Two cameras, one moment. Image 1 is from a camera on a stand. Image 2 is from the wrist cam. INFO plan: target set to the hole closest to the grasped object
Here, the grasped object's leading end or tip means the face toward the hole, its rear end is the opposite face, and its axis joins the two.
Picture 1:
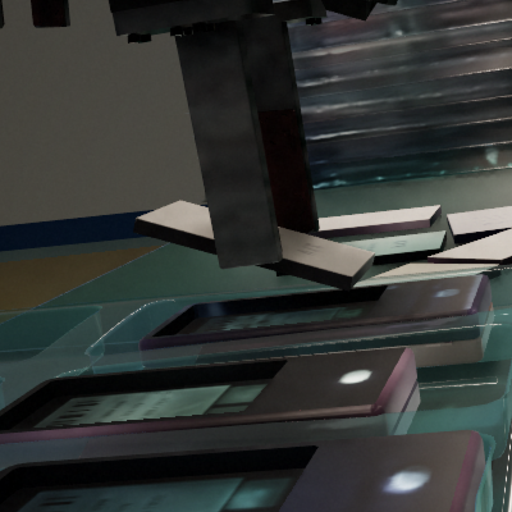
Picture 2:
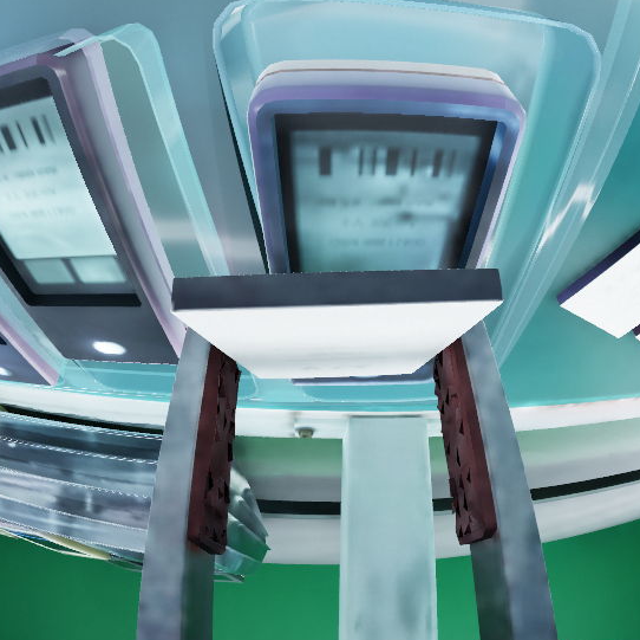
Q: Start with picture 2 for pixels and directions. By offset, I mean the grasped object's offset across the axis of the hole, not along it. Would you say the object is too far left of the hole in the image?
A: Yes
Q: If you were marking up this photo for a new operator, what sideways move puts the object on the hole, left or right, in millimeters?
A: Right, 10.2 mm
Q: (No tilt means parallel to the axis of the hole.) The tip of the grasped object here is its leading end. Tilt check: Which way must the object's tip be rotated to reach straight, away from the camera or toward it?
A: The tip must be rotated 21° away from the camera.
